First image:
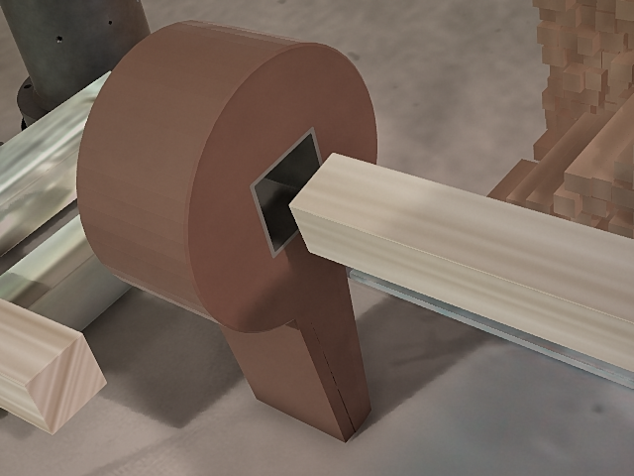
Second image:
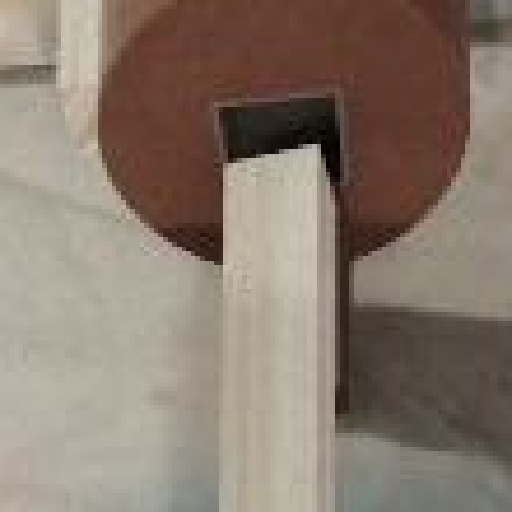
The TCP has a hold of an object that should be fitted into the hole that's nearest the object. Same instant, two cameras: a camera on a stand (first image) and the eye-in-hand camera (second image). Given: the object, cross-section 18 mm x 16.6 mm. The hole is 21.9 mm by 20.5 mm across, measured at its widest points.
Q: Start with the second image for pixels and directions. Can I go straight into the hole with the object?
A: Not yet. Twist the object 7° clockwise, as seen from its rear end. Then slide it straight in.
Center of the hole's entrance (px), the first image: (293, 192)
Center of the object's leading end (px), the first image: (320, 202)
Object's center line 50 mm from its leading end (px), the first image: (510, 265)
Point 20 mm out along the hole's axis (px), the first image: (360, 214)
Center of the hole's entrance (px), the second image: (282, 146)
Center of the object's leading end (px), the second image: (282, 186)
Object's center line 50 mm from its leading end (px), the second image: (279, 431)
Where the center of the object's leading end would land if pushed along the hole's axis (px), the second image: (282, 147)
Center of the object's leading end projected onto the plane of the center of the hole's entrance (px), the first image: (293, 193)
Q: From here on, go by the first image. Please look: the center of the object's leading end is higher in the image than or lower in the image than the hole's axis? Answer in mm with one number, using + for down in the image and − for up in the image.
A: 0
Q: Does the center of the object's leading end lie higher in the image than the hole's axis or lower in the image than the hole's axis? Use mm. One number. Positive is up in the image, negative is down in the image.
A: 0
